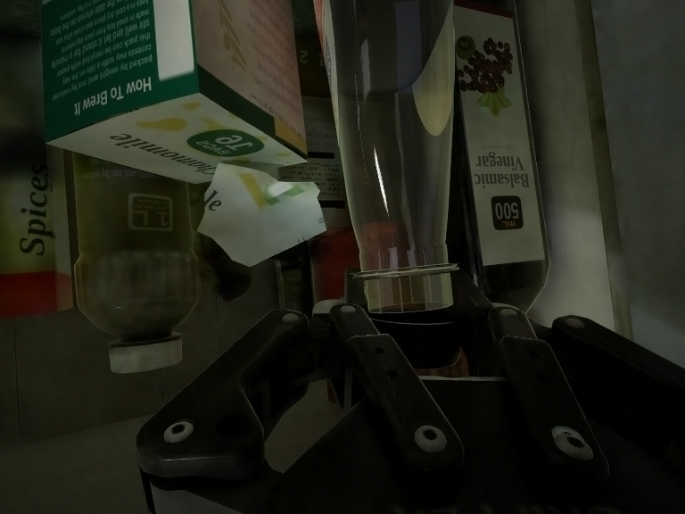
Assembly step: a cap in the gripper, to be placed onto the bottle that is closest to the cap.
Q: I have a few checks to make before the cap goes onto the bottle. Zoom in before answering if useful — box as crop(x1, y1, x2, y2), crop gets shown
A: crop(320, 250, 490, 420)
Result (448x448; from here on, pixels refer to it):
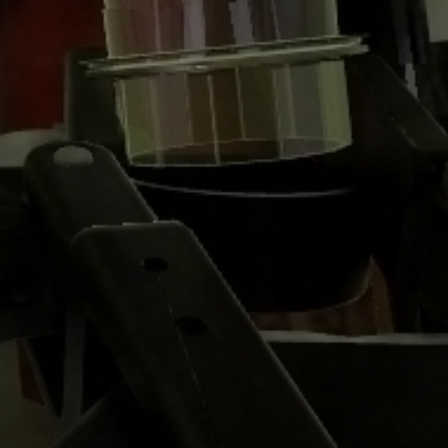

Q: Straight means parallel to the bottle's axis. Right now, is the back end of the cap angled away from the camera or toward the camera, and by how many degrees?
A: Away from the camera, 2 degrees

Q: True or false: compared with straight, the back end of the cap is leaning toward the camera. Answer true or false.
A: false

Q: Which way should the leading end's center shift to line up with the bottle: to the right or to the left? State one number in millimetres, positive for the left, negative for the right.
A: +0.2

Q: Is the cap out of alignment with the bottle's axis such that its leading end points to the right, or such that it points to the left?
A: right

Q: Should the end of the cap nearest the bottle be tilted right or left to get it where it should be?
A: left

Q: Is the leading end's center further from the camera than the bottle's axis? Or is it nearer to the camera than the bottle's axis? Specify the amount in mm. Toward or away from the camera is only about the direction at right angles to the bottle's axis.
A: Hard to tell from this view: probably between 3.0 mm nearer and 11.0 mm further. A closer look or another angle would help.

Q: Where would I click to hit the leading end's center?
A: [234, 171]

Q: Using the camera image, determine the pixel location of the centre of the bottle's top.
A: [231, 151]

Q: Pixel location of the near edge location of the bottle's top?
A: [232, 164]

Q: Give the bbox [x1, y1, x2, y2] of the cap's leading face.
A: [100, 151, 375, 196]

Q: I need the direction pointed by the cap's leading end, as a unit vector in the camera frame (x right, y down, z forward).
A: [0.03, -1.00, -0.01]

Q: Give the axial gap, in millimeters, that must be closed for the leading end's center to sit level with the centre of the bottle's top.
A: 3.0 mm

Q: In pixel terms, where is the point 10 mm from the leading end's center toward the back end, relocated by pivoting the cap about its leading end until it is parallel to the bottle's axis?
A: [241, 237]

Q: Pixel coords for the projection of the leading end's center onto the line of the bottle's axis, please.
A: [233, 170]

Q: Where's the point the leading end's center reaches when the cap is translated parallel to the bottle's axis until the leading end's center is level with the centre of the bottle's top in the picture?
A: [233, 151]
